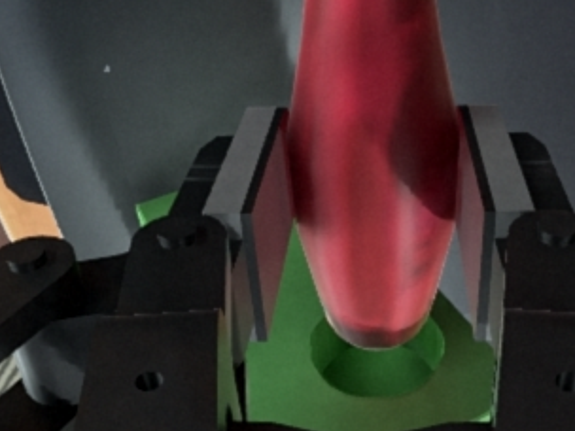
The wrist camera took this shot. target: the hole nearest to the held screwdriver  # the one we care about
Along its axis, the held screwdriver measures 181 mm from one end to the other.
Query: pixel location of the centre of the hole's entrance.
[376, 344]

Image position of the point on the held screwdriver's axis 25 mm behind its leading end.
[375, 237]

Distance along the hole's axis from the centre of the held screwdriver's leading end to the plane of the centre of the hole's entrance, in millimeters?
3.0 mm

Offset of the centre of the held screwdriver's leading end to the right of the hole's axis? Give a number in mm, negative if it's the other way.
0.5

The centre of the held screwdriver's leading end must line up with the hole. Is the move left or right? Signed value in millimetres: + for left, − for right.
0.5

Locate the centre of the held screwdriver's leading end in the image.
[377, 323]

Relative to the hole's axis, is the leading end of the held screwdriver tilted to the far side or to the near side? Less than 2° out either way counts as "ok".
ok

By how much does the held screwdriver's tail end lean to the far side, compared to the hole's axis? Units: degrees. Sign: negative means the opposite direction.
-1

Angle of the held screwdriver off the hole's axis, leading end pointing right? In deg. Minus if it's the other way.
0

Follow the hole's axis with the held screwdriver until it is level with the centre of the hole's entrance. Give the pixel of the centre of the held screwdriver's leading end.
[378, 332]

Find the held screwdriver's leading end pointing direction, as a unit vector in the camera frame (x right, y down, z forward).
[0.03, 0.82, 0.57]

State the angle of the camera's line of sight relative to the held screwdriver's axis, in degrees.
40°

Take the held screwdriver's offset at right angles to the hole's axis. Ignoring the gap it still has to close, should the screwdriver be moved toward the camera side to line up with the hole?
Yes

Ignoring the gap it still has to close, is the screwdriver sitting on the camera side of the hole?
No
